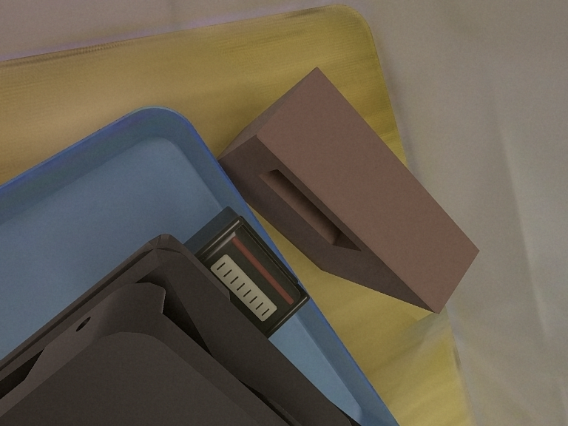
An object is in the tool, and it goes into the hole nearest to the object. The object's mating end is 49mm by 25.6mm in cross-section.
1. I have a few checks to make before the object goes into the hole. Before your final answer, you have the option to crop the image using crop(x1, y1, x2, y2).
crop(170, 120, 440, 390)
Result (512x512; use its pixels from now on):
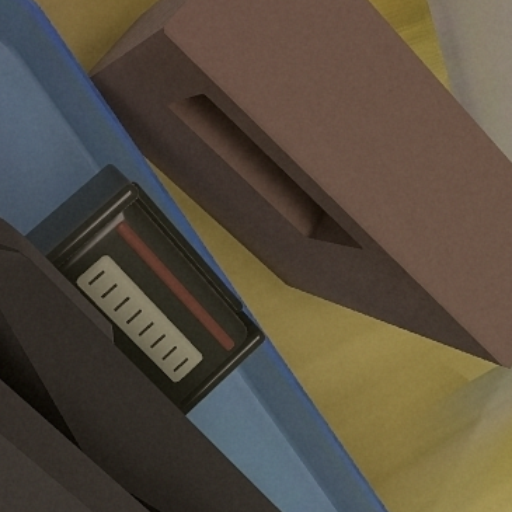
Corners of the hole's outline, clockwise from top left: [165, 104], [203, 93], [365, 250], [306, 237]
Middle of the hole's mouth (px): [261, 174]
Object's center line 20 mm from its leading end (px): [125, 304]
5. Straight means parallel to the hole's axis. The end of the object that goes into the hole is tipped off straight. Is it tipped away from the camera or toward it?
toward
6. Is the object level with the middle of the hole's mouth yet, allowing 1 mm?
No
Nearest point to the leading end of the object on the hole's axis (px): [199, 251]
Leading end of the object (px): [191, 245]
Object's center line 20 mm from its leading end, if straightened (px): [135, 315]
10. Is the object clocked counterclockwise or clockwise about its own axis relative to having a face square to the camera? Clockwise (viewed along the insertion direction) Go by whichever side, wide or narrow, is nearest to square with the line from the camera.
Clockwise
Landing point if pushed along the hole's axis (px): [253, 168]
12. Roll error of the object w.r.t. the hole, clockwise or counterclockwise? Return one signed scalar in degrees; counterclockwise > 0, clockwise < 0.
-6
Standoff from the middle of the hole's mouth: 23 mm
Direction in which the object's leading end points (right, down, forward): [0.74, -0.66, 0.12]
